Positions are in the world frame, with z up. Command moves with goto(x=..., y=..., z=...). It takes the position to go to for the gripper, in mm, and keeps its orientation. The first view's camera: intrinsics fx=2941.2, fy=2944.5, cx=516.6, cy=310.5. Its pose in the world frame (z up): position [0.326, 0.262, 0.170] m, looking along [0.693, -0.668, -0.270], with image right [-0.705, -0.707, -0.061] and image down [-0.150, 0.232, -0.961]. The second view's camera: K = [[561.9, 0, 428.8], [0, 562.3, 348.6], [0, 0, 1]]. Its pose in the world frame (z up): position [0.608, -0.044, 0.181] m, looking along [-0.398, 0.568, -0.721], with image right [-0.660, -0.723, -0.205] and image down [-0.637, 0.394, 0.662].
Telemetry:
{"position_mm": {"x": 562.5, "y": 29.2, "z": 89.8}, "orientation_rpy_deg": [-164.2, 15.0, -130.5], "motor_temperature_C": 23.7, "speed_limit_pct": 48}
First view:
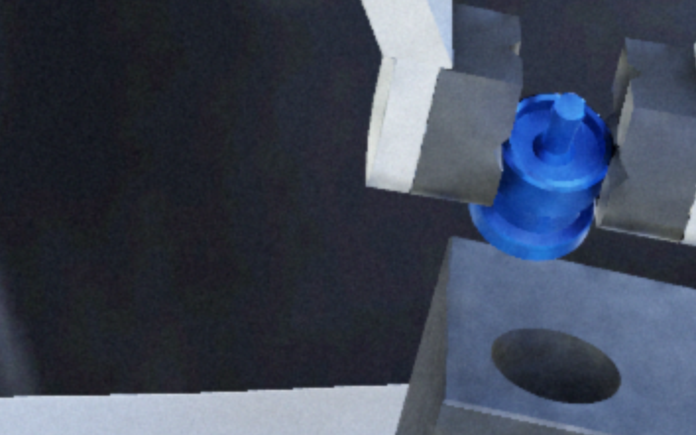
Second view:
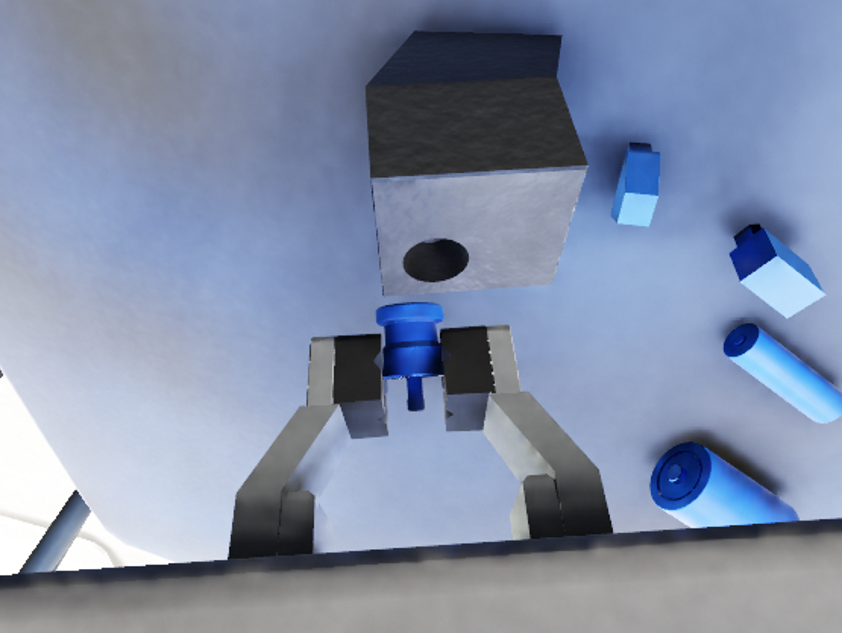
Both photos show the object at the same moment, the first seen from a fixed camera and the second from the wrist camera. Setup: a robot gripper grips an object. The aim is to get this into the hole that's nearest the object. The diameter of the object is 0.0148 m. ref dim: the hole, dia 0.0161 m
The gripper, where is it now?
{"x": 562.5, "y": 29.2, "z": 89.8}

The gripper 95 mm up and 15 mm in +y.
goto(x=562.5, y=44.2, z=184.8)
